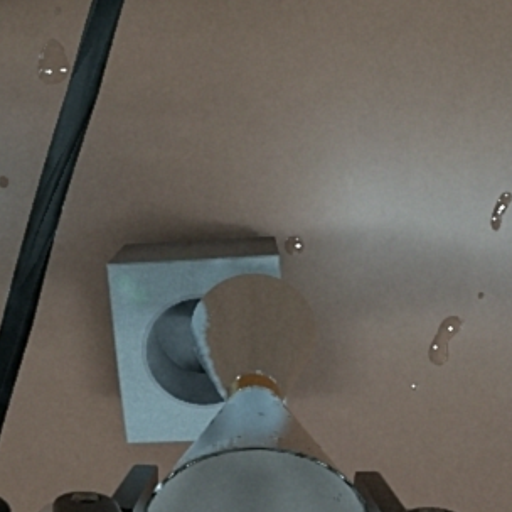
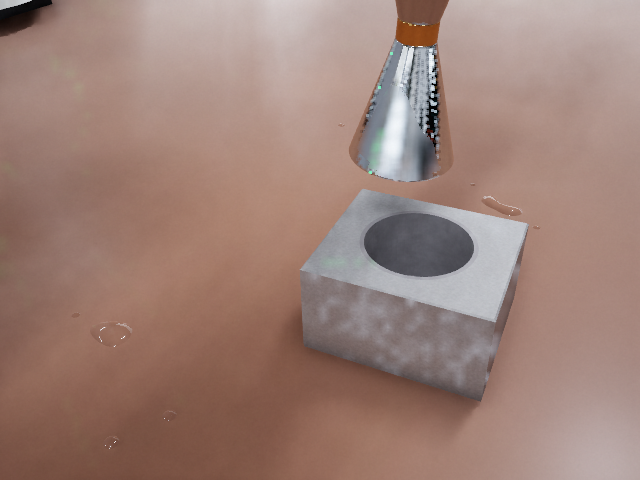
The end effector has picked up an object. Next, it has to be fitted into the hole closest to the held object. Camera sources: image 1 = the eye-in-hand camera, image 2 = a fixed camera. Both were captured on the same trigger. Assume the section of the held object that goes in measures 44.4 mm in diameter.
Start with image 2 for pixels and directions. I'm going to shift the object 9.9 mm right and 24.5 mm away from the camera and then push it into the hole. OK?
No. That move goes the wrong way. Tilt the object's back end 4° left and 2° away from the camera, pivoting on its leading end. Move the object 9.9 mm right and 24.5 mm towards the camera. Then guide it straight in.
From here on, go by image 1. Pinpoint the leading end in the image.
(253, 333)
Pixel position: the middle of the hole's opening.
(202, 353)
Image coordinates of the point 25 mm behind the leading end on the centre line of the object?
(253, 362)
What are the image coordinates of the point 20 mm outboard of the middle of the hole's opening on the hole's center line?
(199, 370)
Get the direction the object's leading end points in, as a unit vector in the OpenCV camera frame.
[0.00, -0.20, 0.98]
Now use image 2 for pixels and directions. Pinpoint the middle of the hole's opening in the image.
(418, 242)
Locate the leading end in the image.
(400, 153)
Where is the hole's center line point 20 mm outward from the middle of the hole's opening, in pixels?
(421, 202)
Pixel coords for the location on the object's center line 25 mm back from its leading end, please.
(408, 99)
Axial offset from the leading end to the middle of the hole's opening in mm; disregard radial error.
28.1 mm
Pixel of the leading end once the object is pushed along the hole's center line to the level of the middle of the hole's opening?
(397, 209)
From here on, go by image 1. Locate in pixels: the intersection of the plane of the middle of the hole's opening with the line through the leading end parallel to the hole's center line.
(252, 311)
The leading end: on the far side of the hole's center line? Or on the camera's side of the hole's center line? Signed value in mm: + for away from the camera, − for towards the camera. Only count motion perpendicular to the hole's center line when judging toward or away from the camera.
-18.8
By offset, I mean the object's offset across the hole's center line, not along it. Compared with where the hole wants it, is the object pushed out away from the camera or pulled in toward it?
Pulled in
